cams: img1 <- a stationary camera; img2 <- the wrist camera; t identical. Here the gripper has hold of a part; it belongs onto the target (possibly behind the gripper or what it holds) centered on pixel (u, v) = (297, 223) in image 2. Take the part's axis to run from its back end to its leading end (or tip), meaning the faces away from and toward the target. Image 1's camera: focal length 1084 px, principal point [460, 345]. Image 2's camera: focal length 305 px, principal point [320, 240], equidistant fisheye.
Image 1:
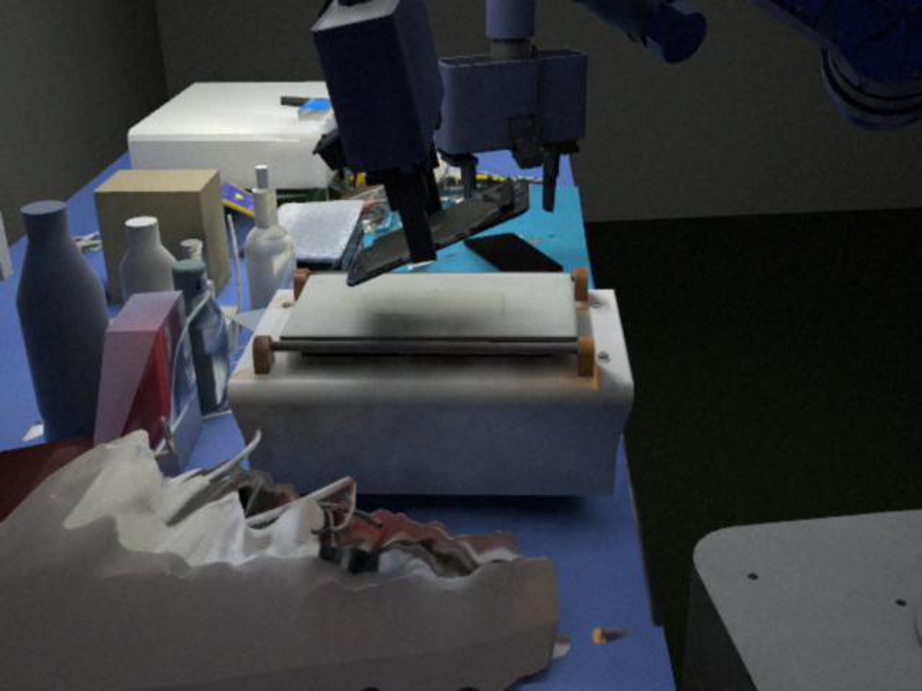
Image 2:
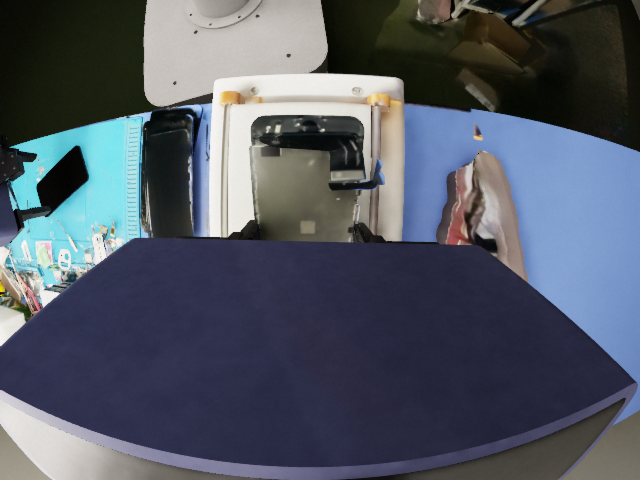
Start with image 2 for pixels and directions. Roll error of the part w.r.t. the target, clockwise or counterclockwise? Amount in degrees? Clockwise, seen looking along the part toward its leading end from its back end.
clockwise, 1°
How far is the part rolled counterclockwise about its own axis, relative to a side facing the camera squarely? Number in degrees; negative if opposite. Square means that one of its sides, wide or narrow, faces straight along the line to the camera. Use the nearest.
1
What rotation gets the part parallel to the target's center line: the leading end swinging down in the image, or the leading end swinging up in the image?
down
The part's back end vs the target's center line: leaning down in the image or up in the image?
down
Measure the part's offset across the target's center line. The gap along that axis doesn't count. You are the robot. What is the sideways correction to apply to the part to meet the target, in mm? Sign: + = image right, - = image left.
-10.8 mm
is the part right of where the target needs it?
yes
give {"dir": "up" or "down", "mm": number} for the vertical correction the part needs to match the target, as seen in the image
{"dir": "down", "mm": 5.3}
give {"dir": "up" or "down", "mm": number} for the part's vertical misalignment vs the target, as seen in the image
{"dir": "up", "mm": 5.3}
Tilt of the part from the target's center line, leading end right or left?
left
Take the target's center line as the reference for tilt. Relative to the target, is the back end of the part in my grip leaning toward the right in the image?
Yes
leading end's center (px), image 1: [438, 234]
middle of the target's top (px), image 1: [434, 302]
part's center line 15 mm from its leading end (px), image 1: [428, 215]
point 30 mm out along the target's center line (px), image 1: [432, 261]
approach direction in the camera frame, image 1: [0.02, 0.91, 0.42]
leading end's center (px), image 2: [306, 223]
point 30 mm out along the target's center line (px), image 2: [293, 227]
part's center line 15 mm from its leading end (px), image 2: [306, 237]
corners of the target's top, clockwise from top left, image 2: [230, 104], [371, 103], [363, 338], [233, 333]
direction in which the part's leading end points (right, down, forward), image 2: [-0.03, -0.55, 0.83]
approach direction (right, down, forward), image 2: [0.02, -0.15, 0.99]
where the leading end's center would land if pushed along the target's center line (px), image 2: [310, 216]
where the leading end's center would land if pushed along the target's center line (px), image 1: [441, 308]
